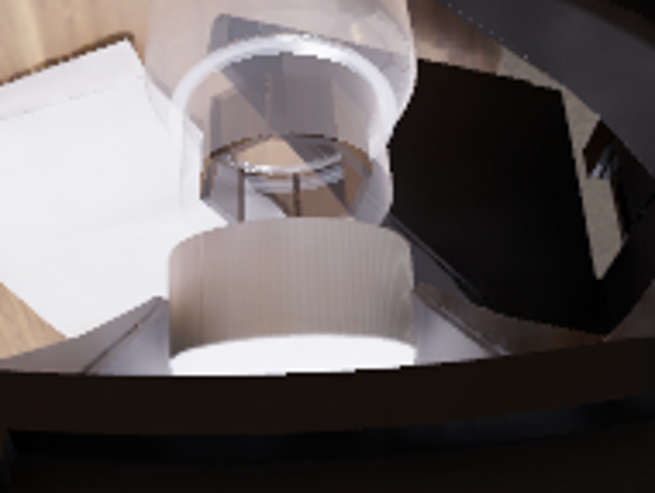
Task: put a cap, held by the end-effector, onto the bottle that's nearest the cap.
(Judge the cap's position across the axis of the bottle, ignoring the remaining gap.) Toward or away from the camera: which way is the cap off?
Away from the camera
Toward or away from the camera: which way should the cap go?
Toward the camera
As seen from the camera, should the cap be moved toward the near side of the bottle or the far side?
near
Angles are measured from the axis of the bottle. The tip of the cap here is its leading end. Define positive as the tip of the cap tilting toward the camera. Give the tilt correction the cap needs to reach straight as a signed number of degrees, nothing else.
-16
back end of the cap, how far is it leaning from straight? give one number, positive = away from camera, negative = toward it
+16°
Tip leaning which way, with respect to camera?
Toward the camera.
